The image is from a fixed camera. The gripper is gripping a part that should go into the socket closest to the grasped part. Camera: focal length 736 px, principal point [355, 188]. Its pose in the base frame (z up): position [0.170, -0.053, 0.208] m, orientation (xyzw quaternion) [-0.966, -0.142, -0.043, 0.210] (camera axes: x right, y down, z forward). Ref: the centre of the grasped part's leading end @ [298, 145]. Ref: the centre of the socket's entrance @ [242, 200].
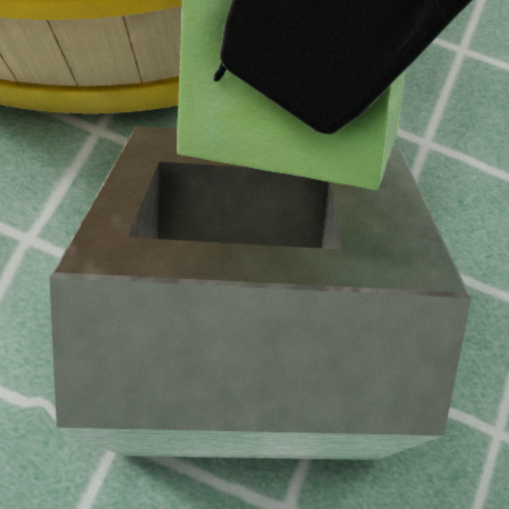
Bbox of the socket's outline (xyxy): [127, 160, 344, 249]
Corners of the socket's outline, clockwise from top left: [159, 160], [329, 172], [344, 249], [127, 237]
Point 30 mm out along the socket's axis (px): [251, 51]
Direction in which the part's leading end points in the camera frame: [-0.12, 0.93, 0.35]
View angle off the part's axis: 72°
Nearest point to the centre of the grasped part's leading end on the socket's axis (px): [246, 131]
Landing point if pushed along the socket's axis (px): [291, 216]
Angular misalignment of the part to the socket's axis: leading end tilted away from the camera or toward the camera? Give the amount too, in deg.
Toward, 1°
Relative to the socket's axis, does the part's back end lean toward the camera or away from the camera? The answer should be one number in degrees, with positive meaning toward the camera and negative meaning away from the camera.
-1
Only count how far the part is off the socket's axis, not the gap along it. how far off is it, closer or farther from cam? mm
closer, 5.7 mm
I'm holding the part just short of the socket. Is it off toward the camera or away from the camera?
It's off toward the camera.
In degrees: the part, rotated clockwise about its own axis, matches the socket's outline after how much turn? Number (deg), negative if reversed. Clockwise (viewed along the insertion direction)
-14
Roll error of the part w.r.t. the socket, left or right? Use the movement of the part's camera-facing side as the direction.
Left
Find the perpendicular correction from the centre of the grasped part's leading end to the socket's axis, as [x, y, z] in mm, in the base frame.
[-10.5, 1.6, -4.0]
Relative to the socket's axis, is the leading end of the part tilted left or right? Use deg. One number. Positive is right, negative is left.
0
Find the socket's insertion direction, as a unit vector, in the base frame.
[0.17, -0.68, -0.72]
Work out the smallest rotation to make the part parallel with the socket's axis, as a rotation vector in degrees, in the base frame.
[1, 0, 0]
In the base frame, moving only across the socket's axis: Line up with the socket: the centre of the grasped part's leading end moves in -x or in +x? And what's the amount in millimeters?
-x, 10.5 mm
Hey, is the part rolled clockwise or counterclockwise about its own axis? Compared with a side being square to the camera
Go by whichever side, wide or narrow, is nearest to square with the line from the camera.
Clockwise
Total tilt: 1°
